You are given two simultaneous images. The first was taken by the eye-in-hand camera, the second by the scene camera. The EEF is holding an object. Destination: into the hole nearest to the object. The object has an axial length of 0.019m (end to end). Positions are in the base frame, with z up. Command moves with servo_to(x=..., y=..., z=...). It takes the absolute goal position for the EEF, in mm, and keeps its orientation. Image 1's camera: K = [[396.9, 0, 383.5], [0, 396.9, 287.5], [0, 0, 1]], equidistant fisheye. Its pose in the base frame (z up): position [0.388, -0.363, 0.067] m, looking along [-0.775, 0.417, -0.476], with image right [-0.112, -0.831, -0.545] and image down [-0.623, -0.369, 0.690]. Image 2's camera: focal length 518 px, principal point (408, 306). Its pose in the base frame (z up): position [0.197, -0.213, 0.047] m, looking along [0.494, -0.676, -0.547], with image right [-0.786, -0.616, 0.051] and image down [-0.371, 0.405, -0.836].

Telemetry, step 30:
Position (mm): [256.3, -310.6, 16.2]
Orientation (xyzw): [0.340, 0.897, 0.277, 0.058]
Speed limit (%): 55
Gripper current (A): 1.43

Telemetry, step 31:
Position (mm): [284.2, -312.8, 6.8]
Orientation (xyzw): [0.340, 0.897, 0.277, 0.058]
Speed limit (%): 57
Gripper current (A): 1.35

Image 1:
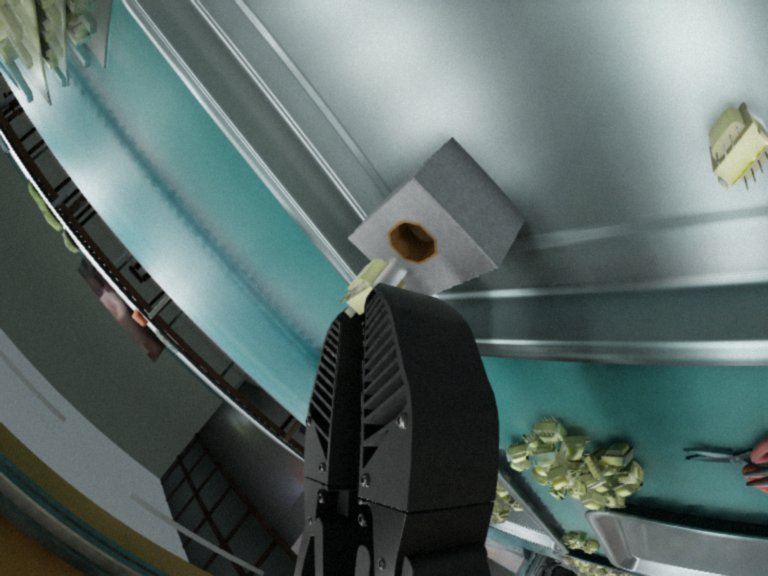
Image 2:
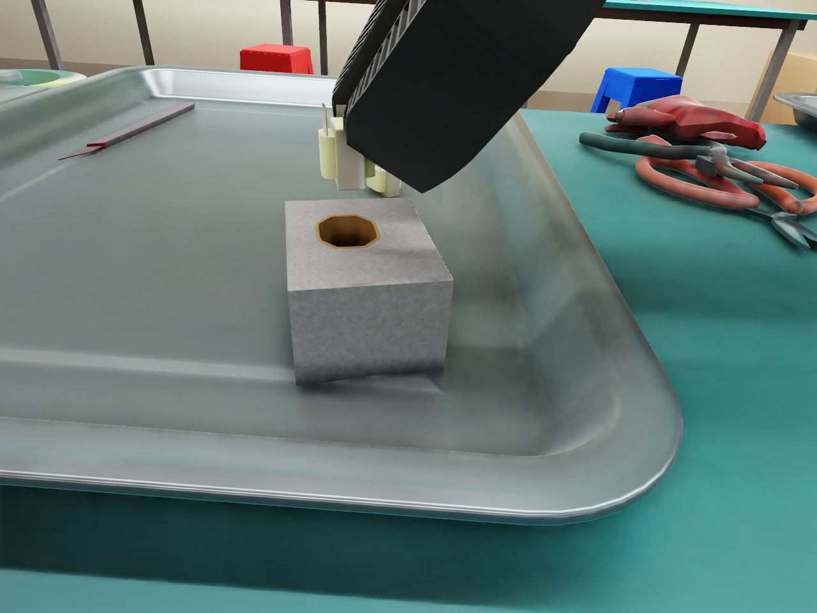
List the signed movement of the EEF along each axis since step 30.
[27.9, -2.2, -9.4]
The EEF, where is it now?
[284.2, -312.8, 6.8]
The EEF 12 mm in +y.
servo_to(x=284.2, y=-300.8, z=6.8)
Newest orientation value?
[0.340, 0.897, 0.277, 0.058]
